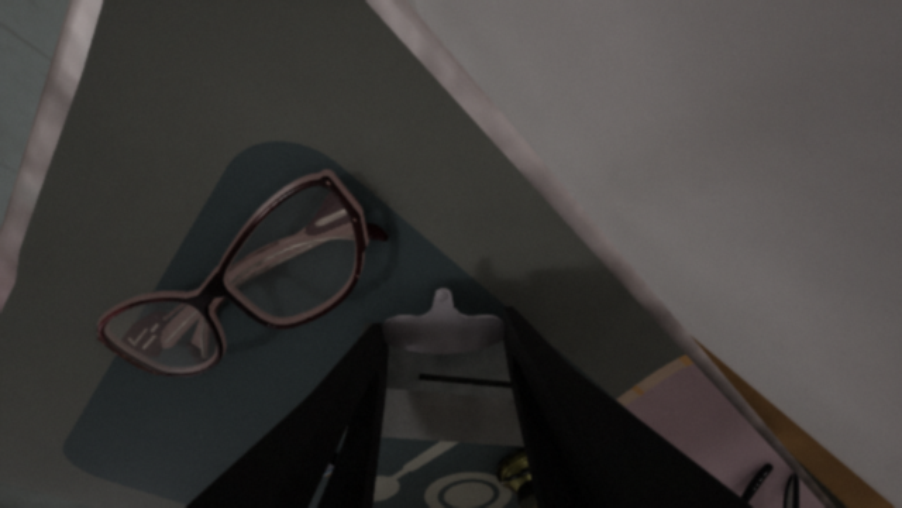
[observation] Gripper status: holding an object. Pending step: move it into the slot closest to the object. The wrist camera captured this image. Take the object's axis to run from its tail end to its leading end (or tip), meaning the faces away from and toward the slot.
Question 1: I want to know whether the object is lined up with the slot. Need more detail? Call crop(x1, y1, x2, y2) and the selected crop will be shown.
crop(260, 150, 610, 500)
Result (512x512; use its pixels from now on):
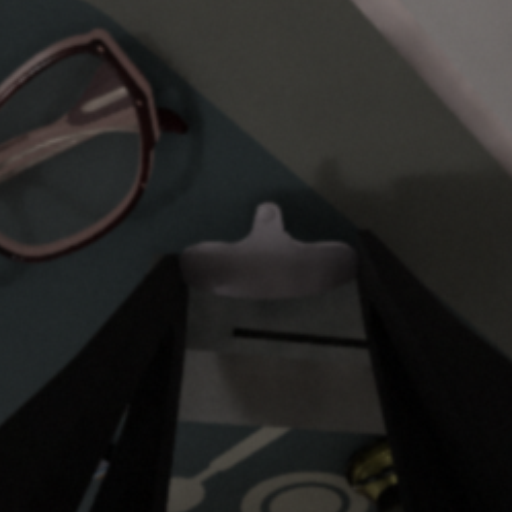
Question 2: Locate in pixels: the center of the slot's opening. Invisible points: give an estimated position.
[310, 339]
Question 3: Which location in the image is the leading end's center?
[267, 297]
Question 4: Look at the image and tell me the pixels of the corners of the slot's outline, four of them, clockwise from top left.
[233, 327], [384, 341], [386, 350], [232, 336]
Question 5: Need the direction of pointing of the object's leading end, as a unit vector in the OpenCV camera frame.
[-0.02, 0.90, 0.43]
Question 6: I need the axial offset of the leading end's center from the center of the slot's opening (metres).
0.020 m
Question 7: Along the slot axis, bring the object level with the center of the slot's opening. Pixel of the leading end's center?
[256, 352]
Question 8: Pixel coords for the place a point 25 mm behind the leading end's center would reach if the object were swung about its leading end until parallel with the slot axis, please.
[285, 214]
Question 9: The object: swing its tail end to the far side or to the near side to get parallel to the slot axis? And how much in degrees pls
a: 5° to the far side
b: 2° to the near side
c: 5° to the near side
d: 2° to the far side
d
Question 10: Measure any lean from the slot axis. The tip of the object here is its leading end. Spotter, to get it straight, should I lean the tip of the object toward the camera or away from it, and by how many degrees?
Toward the camera, 2°
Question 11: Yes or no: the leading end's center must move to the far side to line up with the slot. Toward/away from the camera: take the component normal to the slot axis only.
yes
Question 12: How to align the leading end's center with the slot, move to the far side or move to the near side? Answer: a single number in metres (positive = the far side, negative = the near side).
0.009
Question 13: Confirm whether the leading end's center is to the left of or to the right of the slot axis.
left
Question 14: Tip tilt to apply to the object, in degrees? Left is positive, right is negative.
+8°
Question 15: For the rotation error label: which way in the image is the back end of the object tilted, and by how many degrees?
Left, 8°
